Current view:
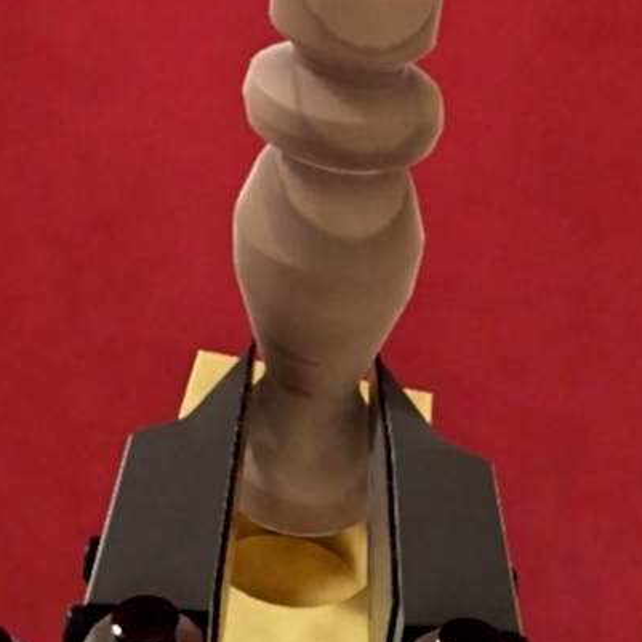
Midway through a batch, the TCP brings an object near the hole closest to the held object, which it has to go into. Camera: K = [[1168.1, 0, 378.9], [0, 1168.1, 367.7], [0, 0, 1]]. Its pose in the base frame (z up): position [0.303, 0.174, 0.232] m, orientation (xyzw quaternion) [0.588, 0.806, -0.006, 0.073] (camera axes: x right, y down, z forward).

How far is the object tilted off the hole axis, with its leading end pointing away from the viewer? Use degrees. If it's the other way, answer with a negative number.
-1

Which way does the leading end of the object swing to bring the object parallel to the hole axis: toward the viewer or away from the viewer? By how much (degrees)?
1 degree away

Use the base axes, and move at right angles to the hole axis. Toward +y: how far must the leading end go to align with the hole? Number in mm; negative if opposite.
1.1
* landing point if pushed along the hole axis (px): x=292, y=521
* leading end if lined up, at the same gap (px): x=298, y=505
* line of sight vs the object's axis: 44 degrees
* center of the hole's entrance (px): x=291, y=539

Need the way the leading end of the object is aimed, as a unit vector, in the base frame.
[0.84, 0.01, -0.55]

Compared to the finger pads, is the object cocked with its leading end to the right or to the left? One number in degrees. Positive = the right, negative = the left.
-3
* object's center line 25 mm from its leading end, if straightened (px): x=324, y=356
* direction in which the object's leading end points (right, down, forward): [-0.17, 0.76, 0.63]
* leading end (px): x=298, y=487

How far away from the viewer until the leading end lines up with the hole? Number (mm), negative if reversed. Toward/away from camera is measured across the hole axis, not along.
-3.4

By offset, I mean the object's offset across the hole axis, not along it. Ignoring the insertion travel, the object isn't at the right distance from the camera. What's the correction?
Bring it closer to the camera.

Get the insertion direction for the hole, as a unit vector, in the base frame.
[0.83, 0.00, -0.56]
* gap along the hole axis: 7.4 mm
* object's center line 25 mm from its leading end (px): x=323, y=353
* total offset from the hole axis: 3.4 mm
